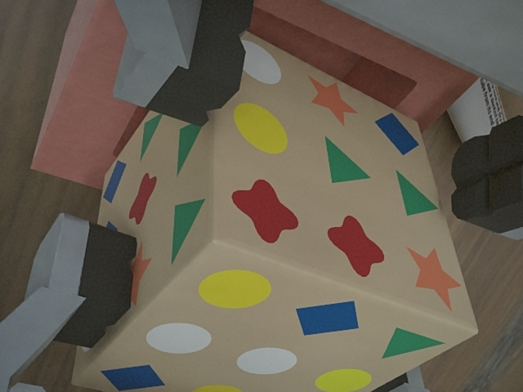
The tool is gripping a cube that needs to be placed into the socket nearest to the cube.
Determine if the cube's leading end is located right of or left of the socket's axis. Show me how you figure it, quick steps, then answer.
Leading end at (256, 148), socket at (258, 120)
Gap along the axis ≈ 9.4 mm
Pushed straight in, it lands at (255, 122)
Its miss has a component of 3.2 px left
Scale that way ≈ 3.89 px/mm
Offset = 3.2 / 3.89 = 0.8 mm
=> left
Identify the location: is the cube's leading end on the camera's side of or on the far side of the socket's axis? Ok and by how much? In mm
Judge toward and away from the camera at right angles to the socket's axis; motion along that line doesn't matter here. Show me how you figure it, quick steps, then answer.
Leading end at (256, 148), socket at (258, 120)
Gap along the axis ≈ 9.4 mm
Pushed straight in, it lands at (255, 122)
Its miss has a component of 1.2 px away from the camera
Scale that way ≈ 2.85 px/mm
Offset = 1.2 / 2.85 = 0.4 mm
=> 0.4 mm to the far side
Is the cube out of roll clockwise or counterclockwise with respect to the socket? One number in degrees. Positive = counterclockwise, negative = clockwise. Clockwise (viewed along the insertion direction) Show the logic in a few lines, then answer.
Across its leading end, its midline runs from (152, 103) to (344, 186)
Matched to the socket, that would run from (149, 109) to (349, 182)
So it's rolled about 4° clockwise
=> -4
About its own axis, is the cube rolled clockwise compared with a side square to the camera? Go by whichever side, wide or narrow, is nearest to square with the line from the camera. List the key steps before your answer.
Across its leading end, its midline runs from (152, 103) to (344, 186)
Square to the camera, that would run from (142, 153) to (369, 142)
So it's rolled about 35° clockwise
=> yes
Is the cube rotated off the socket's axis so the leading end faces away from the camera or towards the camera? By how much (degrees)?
0°
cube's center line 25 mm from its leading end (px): (260, 228)
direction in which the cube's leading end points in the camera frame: [-0.04, -0.76, 0.64]
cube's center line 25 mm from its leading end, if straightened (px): (260, 229)
